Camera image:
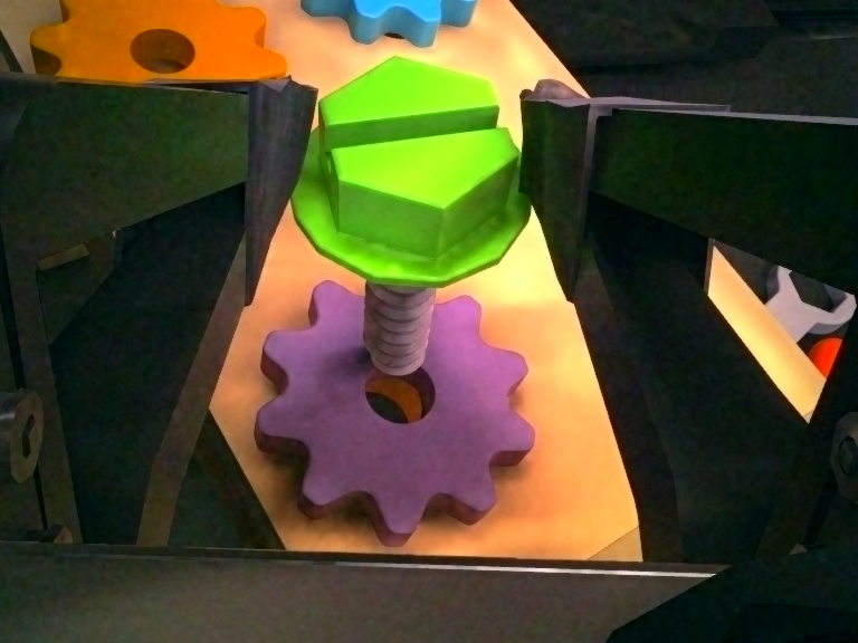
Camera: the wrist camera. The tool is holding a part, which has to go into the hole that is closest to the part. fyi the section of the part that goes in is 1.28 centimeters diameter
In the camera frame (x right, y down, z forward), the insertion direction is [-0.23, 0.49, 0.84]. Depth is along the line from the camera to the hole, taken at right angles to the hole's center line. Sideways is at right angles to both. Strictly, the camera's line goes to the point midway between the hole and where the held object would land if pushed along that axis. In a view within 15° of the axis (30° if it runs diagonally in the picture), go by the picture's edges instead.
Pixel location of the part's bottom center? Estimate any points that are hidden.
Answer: (397, 350)

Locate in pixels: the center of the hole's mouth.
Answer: (400, 390)

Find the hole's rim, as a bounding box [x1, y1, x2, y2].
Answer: [365, 358, 434, 423]

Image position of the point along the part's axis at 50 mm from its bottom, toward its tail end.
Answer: (417, 175)

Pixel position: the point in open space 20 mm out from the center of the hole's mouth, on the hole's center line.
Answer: (424, 339)

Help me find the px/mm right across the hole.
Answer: 5.3

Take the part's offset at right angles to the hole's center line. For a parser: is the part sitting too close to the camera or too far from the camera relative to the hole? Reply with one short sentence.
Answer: It is too far from the camera.

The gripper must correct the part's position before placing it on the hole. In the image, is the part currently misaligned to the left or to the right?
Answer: To the left

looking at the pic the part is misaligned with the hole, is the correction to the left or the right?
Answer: to the right

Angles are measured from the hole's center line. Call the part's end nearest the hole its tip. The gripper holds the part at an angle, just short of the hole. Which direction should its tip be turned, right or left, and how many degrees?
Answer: Left, 8 degrees

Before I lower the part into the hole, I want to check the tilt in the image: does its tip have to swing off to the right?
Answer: No
